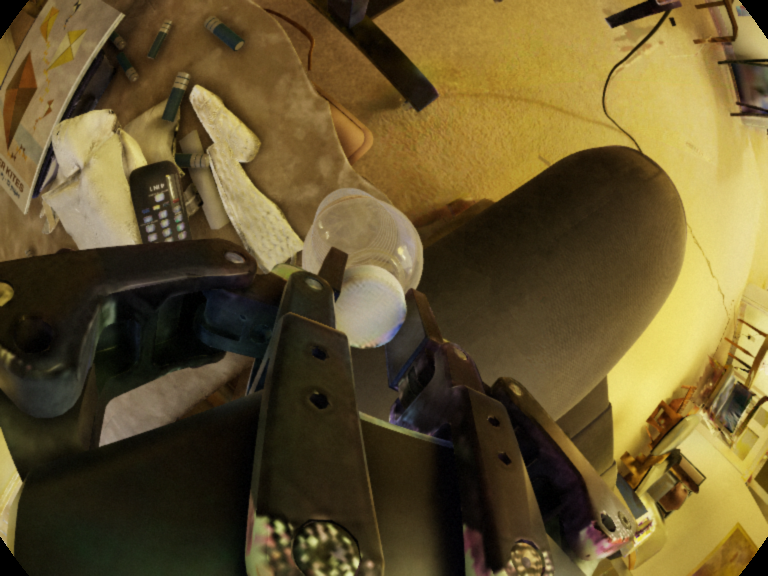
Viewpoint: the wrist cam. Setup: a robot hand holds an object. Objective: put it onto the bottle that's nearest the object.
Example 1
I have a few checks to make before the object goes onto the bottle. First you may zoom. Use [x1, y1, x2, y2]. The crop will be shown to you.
[310, 240, 440, 370]
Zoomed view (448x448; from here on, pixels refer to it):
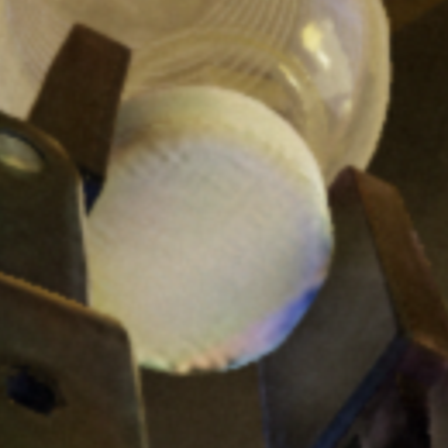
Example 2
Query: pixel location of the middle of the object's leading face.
[190, 213]
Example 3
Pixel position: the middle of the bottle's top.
[224, 179]
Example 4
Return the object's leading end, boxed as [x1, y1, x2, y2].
[55, 84, 325, 329]
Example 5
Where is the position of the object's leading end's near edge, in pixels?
[148, 89]
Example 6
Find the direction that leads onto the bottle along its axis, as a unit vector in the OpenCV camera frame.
[-0.17, -0.36, 0.92]
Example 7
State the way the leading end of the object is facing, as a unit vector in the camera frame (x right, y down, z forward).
[-0.05, -0.38, 0.92]
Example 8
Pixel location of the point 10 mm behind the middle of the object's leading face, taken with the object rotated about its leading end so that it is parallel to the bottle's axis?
[201, 254]
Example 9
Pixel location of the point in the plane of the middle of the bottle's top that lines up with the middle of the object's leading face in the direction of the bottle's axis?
[180, 179]
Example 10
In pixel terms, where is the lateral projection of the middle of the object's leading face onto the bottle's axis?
[237, 213]
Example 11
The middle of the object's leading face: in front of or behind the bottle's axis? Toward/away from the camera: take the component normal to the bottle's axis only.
In front
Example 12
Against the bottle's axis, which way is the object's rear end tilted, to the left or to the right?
Left
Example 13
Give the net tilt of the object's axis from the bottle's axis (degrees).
6.6 deg
